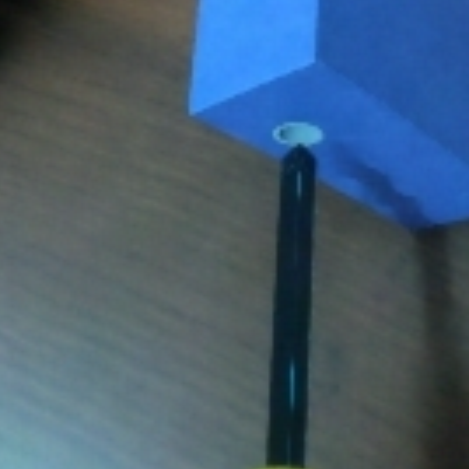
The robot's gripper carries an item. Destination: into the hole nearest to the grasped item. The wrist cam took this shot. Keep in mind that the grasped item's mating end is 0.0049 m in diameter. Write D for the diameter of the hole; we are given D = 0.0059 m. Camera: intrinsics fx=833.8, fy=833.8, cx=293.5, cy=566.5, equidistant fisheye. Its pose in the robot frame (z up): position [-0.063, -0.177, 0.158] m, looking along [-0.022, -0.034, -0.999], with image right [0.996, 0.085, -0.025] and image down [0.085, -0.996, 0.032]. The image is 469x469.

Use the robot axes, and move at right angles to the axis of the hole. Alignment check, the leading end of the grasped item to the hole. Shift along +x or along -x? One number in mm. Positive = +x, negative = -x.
-0.5
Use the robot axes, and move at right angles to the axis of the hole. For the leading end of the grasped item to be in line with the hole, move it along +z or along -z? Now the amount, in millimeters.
-z, 6.1 mm
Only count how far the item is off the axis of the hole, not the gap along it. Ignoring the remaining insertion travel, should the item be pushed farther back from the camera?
Yes.
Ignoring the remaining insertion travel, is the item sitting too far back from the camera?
No.
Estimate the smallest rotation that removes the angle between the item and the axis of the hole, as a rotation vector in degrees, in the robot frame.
[8, 0, 0]
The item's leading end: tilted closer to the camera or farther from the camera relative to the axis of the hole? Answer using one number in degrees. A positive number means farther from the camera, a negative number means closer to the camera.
8
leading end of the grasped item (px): [299, 145]
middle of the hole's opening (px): [298, 134]
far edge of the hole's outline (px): [297, 143]
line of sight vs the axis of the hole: 62 deg
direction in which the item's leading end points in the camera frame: [0.04, -0.99, 0.10]
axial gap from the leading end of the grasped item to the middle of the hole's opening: 4.9 mm
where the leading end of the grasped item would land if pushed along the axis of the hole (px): [301, 115]
